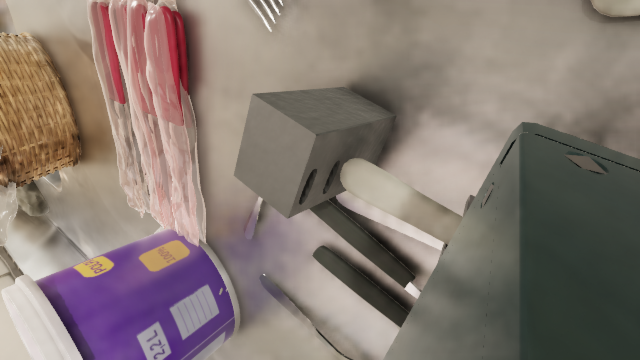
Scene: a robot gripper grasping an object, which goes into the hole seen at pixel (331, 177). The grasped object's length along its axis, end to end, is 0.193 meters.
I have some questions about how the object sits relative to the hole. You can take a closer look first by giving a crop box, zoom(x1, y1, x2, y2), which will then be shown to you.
zoom(290, 70, 500, 280)
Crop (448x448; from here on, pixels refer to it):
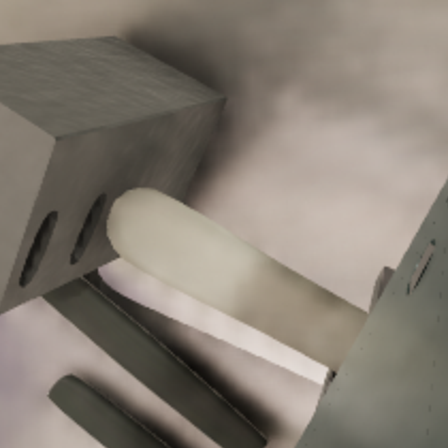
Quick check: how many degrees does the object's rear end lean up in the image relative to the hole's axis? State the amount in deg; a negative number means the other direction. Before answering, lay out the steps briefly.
Leading end at [111, 210]
50 mm back along its center line: [307, 319]
If it were straight, that would be at [297, 334]
The difference has a component of 18.6 px up in the image
At about 4.85 px/mm, that's 18.6 / 4.85 = 3.8 mm
Its rear end leans asin(3.8 / 50) = 4° that way, so its leading end points down in the image
=> 4
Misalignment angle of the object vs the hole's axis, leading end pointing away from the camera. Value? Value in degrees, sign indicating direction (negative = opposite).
-1
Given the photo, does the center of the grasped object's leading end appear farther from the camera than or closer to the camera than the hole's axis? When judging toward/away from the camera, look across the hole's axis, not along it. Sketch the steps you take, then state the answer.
Leading end at [111, 210], hole at [88, 229]
Gap along the axis ≈ 3.0 mm
Pushed straight in, it lands at [101, 203]
Its miss has a component of 3.6 px closer to the camera
Scale that way ≈ 1.69 px/mm
Offset = 3.6 / 1.69 = 2.1 mm
=> Closer
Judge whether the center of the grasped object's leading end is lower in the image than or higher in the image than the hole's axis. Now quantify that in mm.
Higher, 6.9 mm
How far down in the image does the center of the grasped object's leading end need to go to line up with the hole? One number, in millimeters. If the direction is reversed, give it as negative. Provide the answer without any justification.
6.9
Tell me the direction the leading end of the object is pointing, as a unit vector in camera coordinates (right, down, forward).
[-0.79, -0.47, 0.40]
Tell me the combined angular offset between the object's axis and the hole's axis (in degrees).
5 deg
